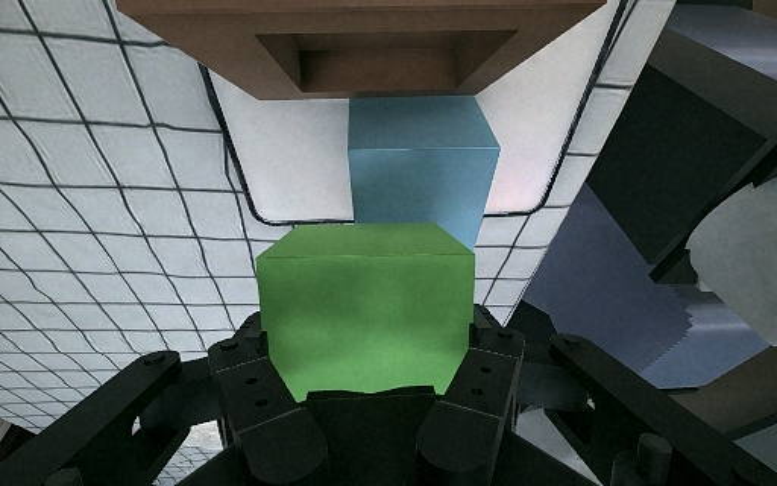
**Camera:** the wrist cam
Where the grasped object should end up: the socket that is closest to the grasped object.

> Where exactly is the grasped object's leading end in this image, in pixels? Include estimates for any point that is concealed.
(367,234)
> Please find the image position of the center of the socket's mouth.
(383,69)
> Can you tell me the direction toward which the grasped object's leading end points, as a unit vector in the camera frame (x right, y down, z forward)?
[-0.02, -0.98, -0.20]
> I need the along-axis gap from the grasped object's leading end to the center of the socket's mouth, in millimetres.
64.4 mm
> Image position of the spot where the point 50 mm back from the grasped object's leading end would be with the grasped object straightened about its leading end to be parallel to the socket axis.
(372,344)
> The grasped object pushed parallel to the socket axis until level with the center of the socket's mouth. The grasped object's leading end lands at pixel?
(359,69)
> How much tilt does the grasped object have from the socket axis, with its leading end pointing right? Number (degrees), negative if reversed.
+1
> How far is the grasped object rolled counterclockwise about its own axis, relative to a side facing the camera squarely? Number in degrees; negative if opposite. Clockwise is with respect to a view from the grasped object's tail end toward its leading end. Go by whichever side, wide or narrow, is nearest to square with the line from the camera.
0
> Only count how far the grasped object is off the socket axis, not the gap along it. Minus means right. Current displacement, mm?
9.2 mm
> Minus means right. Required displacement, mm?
-9.2 mm
